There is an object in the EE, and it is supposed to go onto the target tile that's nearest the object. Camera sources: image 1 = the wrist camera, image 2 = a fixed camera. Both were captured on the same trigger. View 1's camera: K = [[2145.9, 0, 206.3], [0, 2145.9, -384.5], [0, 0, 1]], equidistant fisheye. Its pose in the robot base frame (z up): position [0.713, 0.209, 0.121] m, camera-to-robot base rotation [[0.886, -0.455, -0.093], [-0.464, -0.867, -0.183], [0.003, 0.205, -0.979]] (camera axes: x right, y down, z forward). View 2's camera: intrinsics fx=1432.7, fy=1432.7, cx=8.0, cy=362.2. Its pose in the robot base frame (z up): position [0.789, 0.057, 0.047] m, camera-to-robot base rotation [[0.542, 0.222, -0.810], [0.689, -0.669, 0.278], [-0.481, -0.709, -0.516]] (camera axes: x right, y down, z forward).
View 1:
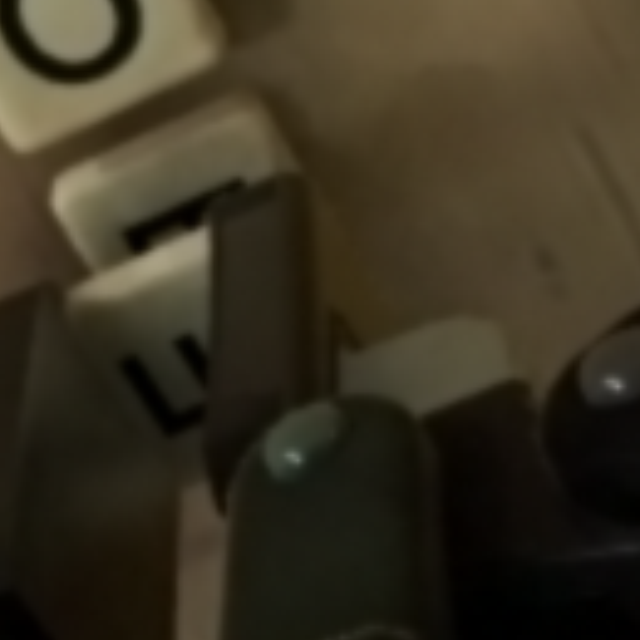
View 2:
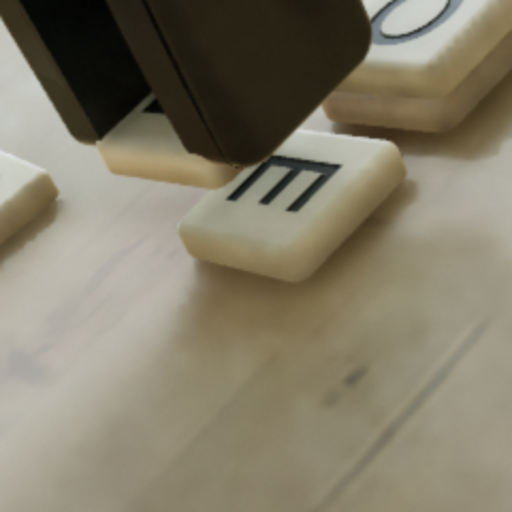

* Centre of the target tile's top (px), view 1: [202, 245]
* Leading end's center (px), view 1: [211, 341]
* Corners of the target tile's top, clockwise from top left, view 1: [42, 201], [253, 103], [359, 286], [154, 377]
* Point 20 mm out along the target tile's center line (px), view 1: [202, 374]
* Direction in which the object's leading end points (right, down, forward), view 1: [0.01, -0.20, 0.98]
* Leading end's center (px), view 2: [218, 126]
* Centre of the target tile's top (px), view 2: [280, 184]
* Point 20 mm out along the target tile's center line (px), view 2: [204, 31]
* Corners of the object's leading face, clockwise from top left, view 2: [104, 174], [216, 67], [341, 74], [221, 193]
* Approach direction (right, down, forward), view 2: [0.48, 0.71, 0.52]
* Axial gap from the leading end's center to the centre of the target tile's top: 10.2 mm
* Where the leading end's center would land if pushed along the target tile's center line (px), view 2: [257, 200]
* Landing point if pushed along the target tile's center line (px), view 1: [210, 277]
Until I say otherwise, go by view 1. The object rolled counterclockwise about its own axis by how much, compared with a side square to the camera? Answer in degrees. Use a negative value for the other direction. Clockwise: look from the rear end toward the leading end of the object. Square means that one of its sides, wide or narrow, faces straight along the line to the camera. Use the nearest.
+29
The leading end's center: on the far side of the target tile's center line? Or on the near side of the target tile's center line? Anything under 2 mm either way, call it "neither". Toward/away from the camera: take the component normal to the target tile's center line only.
Far side
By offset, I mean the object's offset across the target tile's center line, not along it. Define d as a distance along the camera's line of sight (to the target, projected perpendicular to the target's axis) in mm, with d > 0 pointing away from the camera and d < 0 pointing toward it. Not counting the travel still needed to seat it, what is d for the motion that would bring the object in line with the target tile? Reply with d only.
-3.1
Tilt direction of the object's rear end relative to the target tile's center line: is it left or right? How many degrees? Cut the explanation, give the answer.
1 deg left
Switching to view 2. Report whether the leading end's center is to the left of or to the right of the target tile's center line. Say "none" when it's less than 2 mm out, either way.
Left
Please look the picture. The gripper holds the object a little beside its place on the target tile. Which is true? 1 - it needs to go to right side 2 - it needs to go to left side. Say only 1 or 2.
1
